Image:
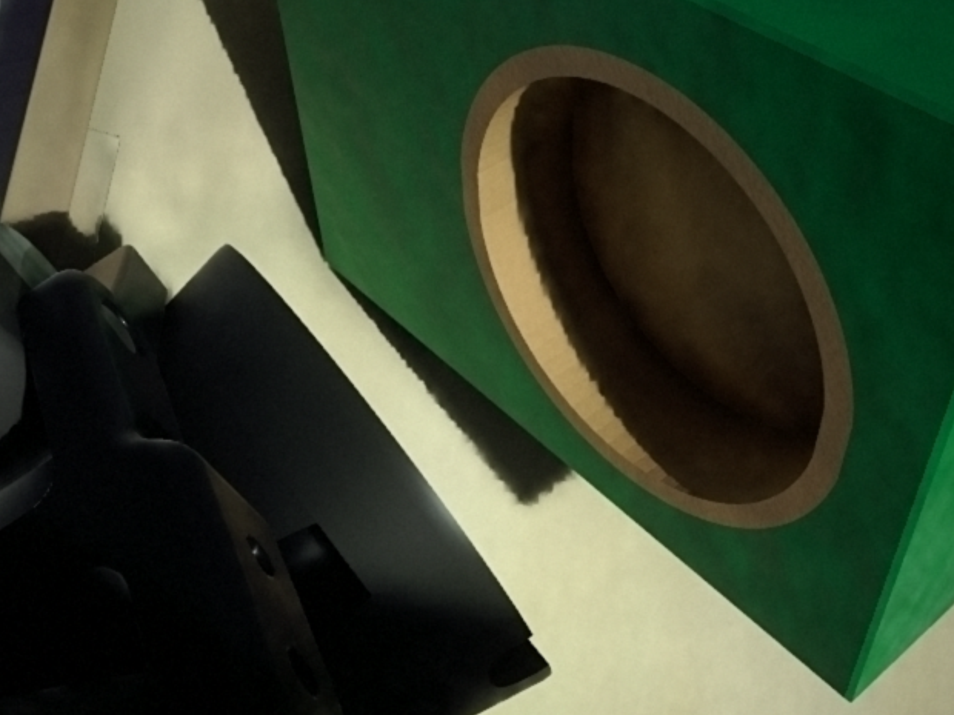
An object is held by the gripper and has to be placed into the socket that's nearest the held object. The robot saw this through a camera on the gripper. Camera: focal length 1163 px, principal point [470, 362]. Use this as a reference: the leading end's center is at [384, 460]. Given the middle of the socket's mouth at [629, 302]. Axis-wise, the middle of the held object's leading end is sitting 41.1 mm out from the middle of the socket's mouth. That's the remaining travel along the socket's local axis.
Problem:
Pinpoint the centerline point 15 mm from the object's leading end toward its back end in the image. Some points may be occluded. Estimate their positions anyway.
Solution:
[281, 538]
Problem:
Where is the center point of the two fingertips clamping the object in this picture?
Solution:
[231, 506]
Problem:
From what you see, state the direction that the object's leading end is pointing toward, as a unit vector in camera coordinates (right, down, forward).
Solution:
[0.79, -0.59, 0.17]
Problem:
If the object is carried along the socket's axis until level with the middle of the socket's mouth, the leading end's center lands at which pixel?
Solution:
[631, 300]
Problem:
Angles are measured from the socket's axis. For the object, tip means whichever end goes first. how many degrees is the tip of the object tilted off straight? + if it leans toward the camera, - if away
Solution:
+15°
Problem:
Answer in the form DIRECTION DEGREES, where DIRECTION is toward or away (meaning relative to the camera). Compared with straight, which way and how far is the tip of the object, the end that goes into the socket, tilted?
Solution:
toward 15
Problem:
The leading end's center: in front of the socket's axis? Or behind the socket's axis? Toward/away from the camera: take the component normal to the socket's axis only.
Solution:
In front
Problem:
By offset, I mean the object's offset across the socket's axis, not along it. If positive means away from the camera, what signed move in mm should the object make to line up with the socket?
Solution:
+0.8 mm
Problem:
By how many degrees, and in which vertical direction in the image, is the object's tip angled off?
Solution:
4° up
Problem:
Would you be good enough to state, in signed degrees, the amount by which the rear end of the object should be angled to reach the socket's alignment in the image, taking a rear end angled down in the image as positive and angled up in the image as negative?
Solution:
-4°
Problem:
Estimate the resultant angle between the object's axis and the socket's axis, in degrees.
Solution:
15°
